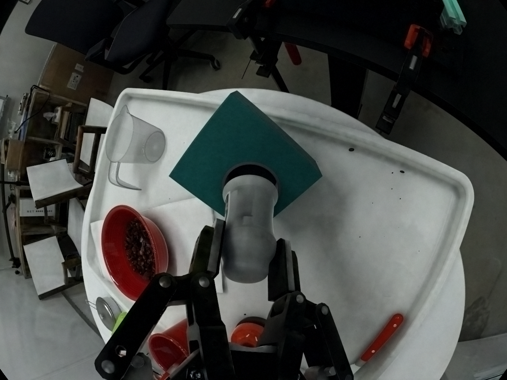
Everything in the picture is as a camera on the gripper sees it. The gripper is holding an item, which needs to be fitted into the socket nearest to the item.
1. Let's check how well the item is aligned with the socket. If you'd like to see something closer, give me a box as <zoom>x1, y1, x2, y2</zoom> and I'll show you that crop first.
<zoom>160, 140, 330, 310</zoom>
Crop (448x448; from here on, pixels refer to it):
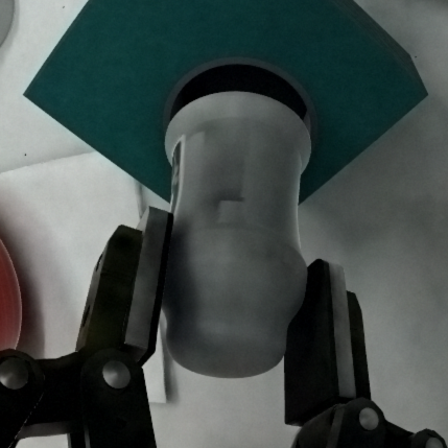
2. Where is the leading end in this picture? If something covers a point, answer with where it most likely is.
(237, 145)
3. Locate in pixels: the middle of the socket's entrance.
(239, 129)
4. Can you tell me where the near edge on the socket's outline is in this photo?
(250, 65)
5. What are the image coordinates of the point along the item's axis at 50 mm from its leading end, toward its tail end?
(229, 287)
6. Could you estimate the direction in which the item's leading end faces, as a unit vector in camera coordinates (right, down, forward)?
[0.03, -0.70, 0.72]
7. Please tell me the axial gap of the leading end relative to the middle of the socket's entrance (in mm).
10 mm
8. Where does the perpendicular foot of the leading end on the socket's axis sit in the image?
(236, 145)
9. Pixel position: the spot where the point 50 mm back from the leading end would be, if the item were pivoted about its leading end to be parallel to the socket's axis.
(219, 256)
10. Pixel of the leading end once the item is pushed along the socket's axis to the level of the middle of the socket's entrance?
(240, 128)
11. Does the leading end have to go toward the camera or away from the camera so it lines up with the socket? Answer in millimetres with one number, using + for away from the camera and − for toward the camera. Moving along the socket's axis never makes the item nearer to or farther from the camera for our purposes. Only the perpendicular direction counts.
0
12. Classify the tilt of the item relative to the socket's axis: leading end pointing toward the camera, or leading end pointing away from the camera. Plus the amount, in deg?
Toward, 13°
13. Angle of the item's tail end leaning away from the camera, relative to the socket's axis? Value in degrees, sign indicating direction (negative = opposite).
+13
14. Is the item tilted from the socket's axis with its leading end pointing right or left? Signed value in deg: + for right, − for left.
-4
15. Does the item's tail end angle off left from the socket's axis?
No
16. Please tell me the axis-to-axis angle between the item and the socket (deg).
14°
